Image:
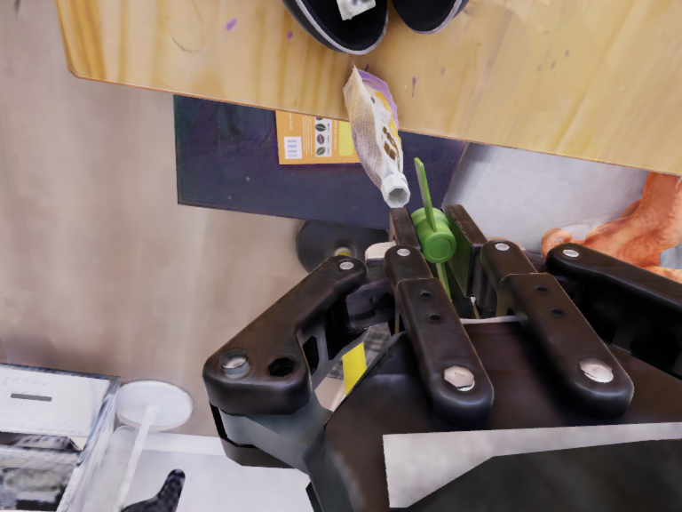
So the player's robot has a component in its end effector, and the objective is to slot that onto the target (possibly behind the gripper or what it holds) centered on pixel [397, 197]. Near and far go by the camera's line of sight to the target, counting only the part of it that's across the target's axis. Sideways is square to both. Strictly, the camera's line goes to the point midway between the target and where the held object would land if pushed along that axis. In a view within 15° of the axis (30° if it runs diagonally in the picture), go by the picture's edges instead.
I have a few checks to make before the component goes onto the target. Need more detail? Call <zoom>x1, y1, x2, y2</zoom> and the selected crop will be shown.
<zoom>360, 160, 500, 300</zoom>
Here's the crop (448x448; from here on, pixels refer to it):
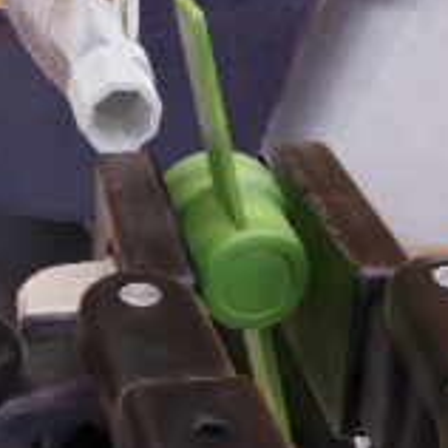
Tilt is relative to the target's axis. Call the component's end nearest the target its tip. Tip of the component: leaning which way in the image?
Left
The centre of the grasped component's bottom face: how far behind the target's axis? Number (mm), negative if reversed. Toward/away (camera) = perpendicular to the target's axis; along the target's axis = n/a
-0.2
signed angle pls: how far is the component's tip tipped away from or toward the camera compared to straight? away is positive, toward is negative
+8.3°
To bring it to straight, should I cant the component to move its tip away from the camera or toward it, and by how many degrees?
Tip toward the camera, 8.3°
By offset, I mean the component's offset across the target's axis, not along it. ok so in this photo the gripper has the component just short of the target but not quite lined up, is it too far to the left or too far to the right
too far to the right
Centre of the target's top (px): (121, 118)
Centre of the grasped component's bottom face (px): (210, 215)
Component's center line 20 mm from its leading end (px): (257, 283)
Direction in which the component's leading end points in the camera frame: [-0.09, -0.46, 0.88]
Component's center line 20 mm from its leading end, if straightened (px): (253, 307)
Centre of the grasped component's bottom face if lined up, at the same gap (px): (169, 234)
